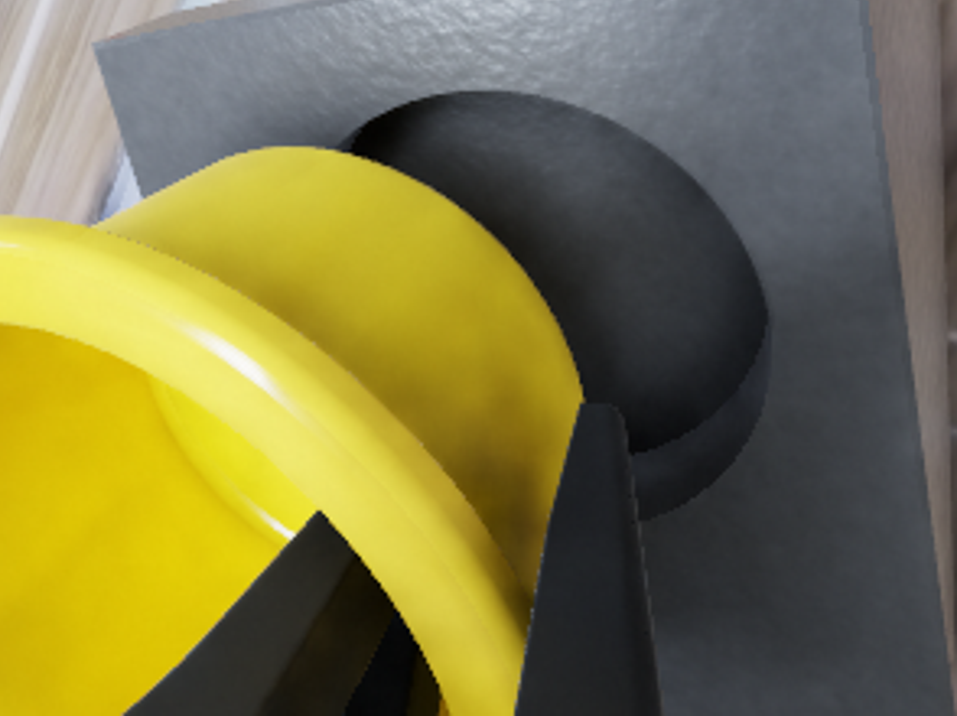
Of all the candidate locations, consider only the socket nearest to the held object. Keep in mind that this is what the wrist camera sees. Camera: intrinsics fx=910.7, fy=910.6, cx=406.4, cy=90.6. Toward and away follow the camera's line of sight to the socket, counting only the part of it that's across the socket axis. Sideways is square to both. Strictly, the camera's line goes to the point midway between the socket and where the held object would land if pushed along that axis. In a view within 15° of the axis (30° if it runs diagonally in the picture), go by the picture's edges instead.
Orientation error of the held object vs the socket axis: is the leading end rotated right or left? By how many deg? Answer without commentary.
Right, 3 deg
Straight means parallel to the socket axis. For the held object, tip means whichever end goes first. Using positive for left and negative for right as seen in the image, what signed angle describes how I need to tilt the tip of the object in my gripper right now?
3°
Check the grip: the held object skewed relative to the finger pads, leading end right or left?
Right
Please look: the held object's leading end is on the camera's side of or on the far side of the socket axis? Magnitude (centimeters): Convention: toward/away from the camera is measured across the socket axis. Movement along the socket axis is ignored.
Far side, 1.07 cm
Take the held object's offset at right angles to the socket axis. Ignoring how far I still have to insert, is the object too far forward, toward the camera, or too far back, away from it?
It's too far back.
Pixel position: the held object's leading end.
[345, 372]
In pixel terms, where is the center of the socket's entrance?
[505, 325]
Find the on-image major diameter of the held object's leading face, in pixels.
498 px
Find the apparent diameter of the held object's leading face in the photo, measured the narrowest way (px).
363 px
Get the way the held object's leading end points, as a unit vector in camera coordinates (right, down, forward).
[0.40, -0.31, 0.86]
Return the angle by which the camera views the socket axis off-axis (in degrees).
35 deg
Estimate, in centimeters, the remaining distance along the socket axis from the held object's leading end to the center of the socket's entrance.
1.39 cm
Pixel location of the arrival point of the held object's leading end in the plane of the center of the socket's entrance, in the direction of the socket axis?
[383, 318]
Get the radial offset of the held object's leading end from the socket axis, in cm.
1.90 cm
